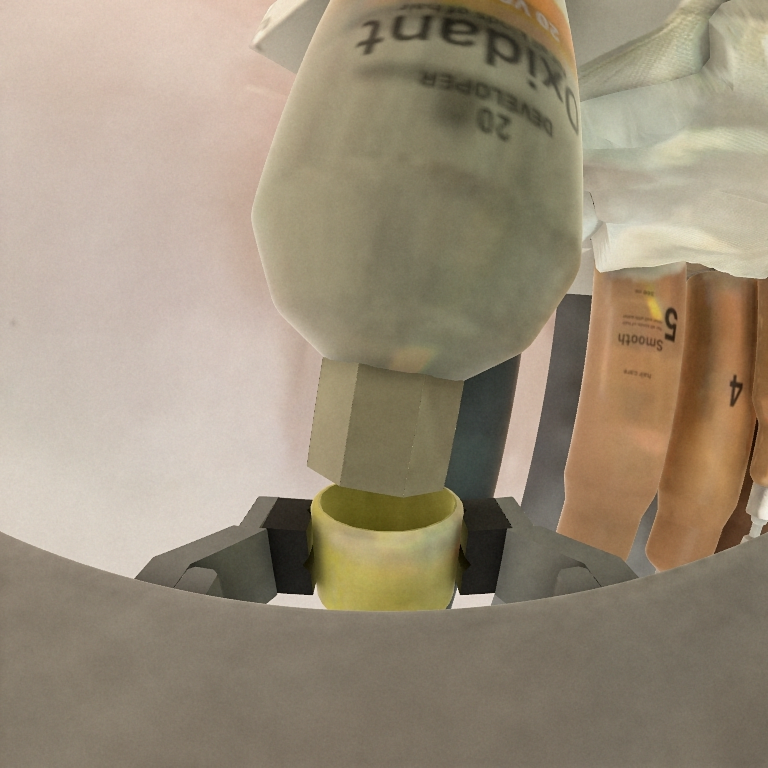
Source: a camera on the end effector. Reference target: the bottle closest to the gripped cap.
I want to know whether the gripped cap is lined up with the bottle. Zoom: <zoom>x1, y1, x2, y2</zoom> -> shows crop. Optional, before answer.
<zoom>250, 360, 530, 640</zoom>
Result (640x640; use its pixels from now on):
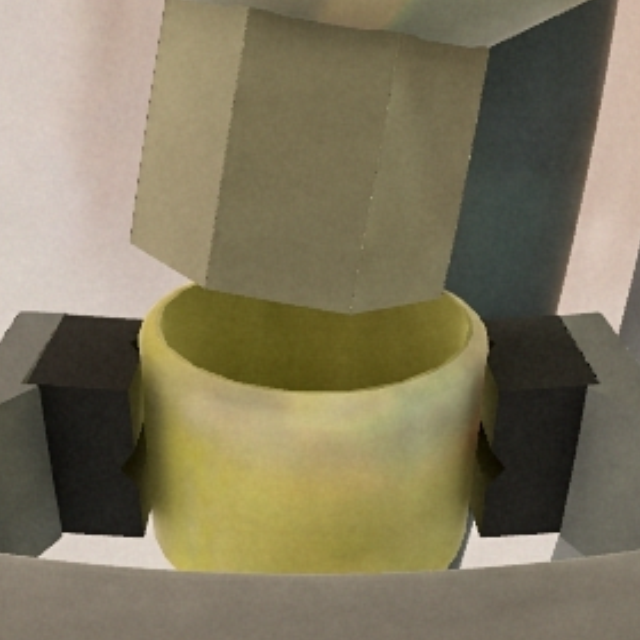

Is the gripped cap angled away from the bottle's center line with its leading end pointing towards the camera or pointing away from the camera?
towards

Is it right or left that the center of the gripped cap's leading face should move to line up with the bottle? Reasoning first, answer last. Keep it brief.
Leading end at (314, 318), bottle at (289, 255)
Gap along the axis ≈ 7.5 mm
Pushed straight on, it lands at (327, 245)
Its miss has a component of 35.2 px right
Scale that way ≈ 10.91 px/mm
Offset = 35.2 / 10.91 = 3.2 mm
Final answer: left

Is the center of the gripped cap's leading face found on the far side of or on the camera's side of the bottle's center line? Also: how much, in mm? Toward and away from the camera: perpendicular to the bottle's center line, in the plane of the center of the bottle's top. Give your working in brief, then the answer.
Leading end at (314, 318), bottle at (289, 255)
Gap along the axis ≈ 7.5 mm
Pushed straight on, it lands at (327, 245)
Its miss has a component of 16.0 px away from the camera
Scale that way ≈ 2.87 px/mm
Offset = 16.0 / 2.87 = 5.6 mm
Final answer: 5.6 mm to the far side

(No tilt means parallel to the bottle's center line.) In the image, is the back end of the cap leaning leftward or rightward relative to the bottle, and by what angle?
Rightward, 8°

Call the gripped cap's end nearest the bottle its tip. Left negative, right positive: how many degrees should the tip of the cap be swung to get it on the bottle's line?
8°
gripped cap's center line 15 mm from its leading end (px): (311, 447)
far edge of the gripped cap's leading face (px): (320, 259)
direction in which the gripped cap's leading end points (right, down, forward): [0.02, -0.99, -0.11]
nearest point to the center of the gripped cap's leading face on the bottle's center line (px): (276, 332)
